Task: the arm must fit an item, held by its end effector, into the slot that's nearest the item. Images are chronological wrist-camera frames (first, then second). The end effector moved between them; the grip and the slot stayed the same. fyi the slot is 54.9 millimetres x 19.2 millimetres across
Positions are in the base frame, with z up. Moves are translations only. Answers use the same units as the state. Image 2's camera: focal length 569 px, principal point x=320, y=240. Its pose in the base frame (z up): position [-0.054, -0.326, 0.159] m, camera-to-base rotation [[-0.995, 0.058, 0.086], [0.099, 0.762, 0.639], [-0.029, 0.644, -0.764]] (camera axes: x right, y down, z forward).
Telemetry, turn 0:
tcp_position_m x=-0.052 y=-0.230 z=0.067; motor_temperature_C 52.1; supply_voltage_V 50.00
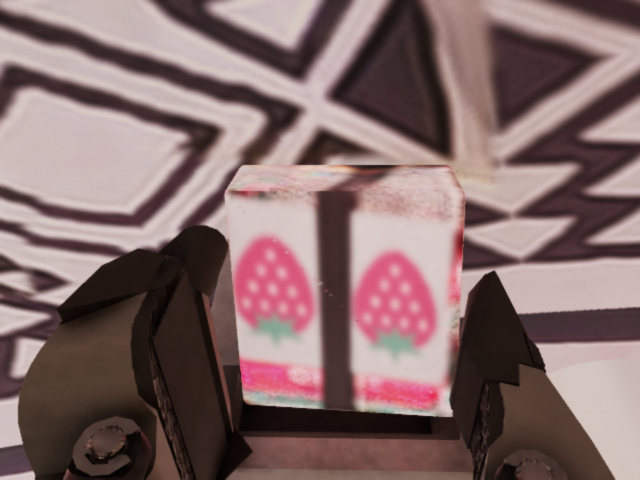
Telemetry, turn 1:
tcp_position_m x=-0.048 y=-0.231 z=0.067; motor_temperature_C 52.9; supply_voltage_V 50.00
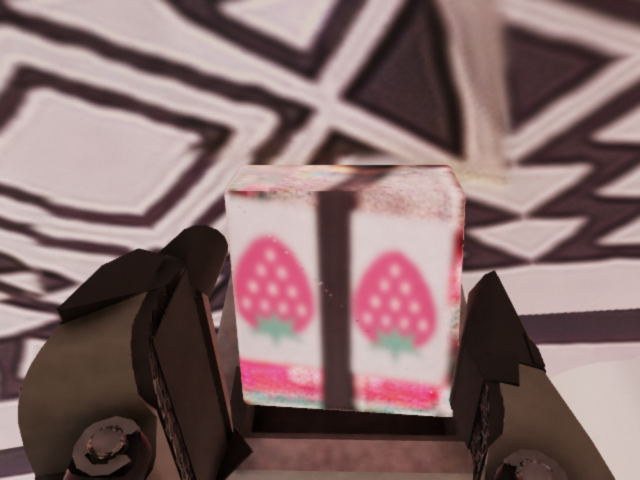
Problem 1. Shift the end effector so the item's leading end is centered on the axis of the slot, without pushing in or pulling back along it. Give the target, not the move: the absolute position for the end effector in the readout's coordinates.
x=-0.048 y=-0.231 z=0.067
